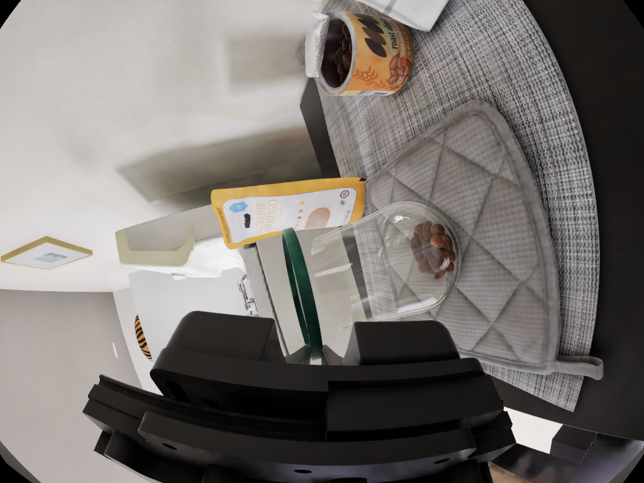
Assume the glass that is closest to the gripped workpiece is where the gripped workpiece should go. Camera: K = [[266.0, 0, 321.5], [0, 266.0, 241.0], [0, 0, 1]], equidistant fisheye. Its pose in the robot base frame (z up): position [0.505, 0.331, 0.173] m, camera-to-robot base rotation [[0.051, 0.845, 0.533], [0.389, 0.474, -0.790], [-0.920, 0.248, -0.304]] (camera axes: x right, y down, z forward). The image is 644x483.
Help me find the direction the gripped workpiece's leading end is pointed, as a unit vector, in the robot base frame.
[-0.01, 0.13, -0.99]

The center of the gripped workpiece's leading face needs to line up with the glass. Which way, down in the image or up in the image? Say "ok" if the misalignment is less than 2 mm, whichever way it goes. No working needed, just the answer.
ok

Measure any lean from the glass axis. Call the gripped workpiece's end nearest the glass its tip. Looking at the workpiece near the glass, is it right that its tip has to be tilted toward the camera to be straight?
No

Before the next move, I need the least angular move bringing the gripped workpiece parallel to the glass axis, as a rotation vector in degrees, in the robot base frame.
[-8, -1, 0]

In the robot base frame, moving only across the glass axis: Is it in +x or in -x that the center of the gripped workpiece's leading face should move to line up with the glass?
+x

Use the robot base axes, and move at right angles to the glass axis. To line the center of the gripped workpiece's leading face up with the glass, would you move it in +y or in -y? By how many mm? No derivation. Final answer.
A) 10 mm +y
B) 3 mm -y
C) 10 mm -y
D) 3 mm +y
B

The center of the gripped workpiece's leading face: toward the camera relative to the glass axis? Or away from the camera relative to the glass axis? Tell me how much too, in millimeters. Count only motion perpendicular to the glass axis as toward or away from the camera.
Hard to tell from this view: somewhere between 6 mm toward and 4 mm away. I'd look again from closer, or from another side.

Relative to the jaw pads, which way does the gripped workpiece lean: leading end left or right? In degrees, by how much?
73 deg right

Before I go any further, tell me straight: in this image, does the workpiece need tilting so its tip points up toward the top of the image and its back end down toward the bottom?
Yes

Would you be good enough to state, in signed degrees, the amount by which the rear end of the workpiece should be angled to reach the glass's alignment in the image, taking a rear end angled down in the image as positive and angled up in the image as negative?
+5°
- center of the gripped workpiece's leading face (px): (304, 293)
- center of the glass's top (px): (328, 285)
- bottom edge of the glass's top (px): (343, 332)
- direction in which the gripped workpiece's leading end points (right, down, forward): [0.96, -0.19, 0.19]
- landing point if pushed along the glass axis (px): (330, 285)
